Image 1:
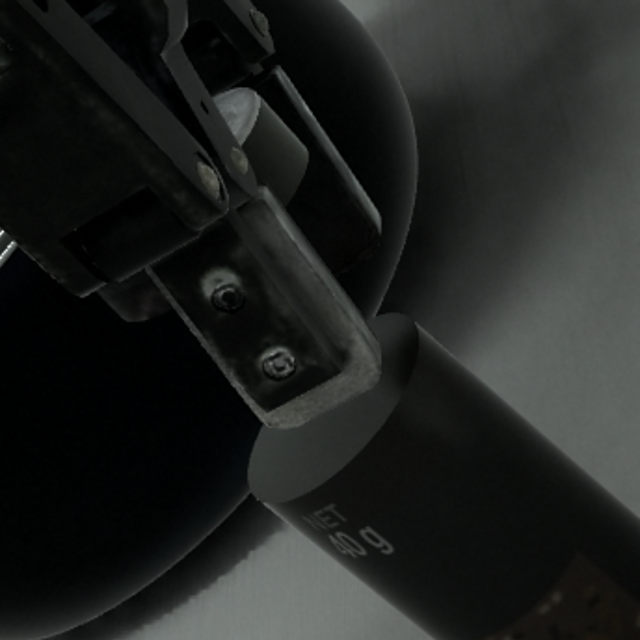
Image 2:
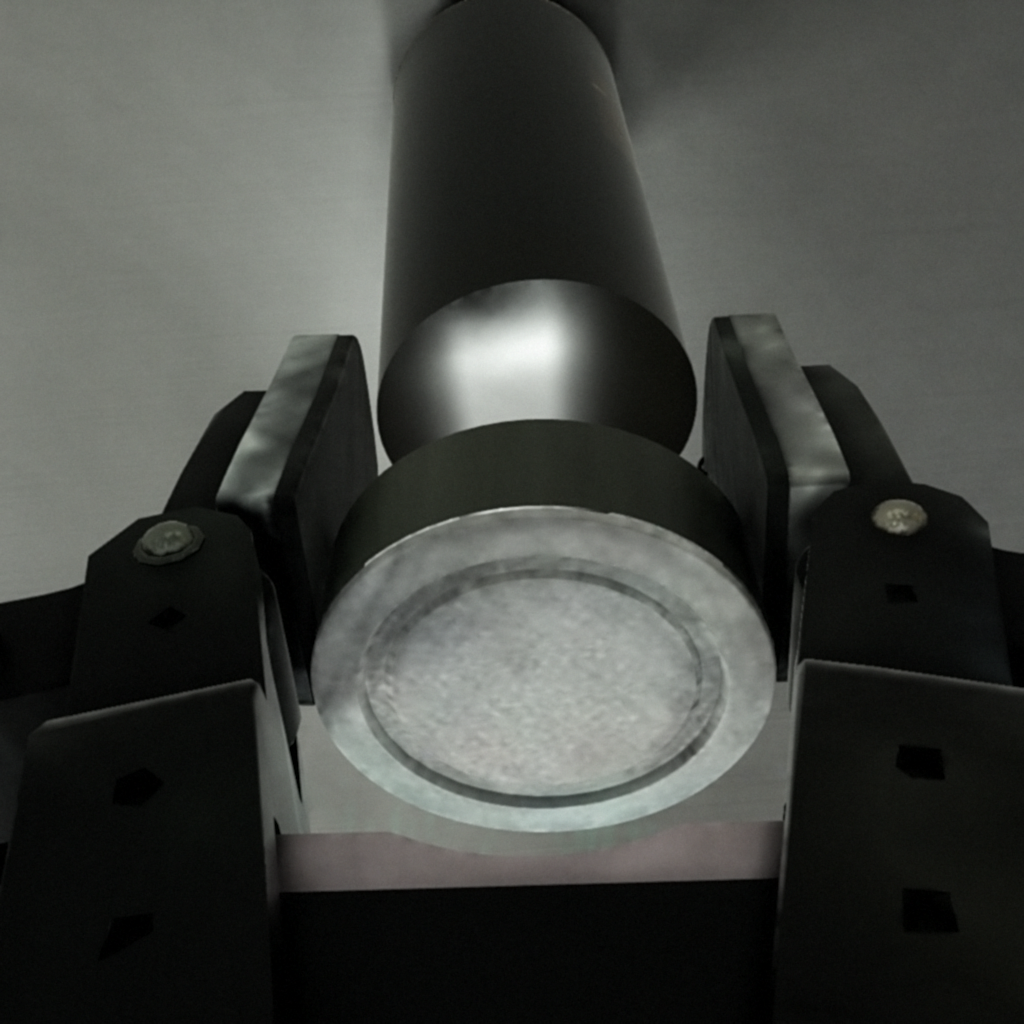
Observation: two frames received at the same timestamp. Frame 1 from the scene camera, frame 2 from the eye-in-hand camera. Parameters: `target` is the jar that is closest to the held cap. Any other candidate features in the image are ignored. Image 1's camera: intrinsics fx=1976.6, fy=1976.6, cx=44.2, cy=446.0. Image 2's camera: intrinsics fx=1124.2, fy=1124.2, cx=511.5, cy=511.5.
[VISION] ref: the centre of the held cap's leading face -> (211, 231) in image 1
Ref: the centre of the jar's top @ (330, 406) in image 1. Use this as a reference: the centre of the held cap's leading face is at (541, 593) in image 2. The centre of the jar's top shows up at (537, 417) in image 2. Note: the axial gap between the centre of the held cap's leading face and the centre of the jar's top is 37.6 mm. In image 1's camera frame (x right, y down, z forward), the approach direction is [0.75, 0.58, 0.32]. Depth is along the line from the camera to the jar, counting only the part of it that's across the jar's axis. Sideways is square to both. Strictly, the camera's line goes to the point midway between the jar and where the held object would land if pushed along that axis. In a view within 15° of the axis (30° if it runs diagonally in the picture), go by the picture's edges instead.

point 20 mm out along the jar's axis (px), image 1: (246, 336)
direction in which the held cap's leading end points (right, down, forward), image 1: [0.68, 0.66, 0.32]
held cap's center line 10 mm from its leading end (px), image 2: (542, 671)
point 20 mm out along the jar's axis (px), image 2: (549, 531)
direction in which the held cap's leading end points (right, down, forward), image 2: [0.01, -0.63, 0.77]
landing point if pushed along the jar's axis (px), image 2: (519, 357)
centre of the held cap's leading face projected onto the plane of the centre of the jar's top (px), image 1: (371, 367)
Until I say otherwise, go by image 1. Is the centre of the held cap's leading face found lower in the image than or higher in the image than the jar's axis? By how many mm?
9 mm higher
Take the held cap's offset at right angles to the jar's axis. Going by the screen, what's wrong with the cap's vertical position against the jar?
It's high
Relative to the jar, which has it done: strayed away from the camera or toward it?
toward
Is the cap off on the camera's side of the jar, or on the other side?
the camera's side
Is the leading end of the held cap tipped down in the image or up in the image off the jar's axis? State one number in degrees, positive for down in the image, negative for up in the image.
6
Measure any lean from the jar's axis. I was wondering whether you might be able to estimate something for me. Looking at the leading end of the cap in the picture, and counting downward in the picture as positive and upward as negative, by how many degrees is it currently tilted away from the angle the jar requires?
+6°
